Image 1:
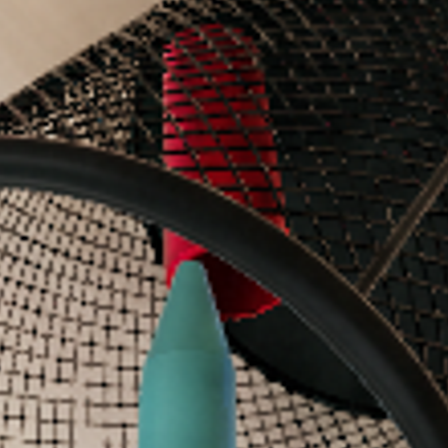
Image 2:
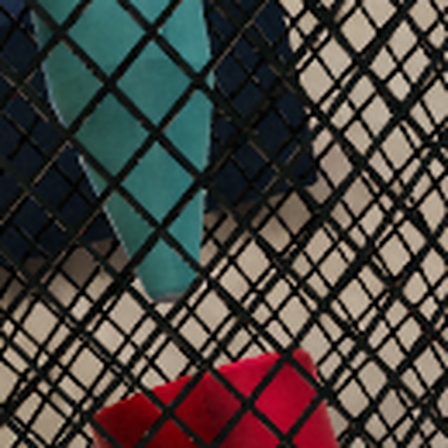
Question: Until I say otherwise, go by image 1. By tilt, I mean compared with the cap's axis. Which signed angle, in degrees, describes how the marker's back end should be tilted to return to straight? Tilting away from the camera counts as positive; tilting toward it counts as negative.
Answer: -8°

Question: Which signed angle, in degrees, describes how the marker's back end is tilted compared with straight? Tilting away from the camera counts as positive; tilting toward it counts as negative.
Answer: +8°

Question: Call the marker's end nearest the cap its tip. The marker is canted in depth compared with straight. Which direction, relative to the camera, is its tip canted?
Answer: Toward the camera

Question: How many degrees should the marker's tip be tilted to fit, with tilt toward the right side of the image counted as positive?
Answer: -4°

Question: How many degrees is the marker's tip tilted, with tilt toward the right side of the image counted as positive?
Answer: 4°

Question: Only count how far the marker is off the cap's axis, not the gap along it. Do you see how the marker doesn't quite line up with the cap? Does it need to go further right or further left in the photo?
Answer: It needs to go further right.

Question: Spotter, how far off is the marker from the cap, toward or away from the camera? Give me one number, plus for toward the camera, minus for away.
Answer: +9.9 mm

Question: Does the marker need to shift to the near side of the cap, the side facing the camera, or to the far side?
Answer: far
